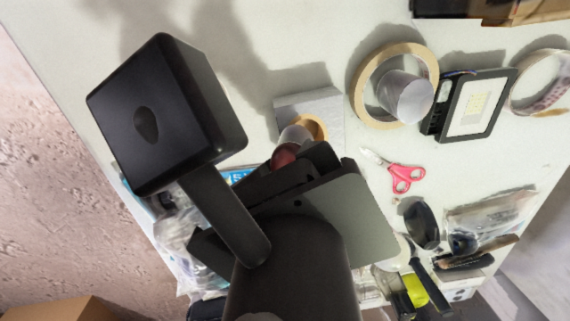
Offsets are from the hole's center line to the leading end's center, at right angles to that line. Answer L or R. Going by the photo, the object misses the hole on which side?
L
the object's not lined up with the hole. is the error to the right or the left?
to the left
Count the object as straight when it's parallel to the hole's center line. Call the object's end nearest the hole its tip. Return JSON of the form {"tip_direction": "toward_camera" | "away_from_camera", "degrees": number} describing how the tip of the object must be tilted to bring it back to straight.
{"tip_direction": "toward_camera", "degrees": 14}
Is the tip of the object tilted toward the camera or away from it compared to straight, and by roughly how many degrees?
Away from the camera, 14°
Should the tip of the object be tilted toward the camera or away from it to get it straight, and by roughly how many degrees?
Toward the camera, 14°
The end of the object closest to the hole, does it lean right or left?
It leans right.
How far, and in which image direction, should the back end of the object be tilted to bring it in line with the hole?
8° to the right
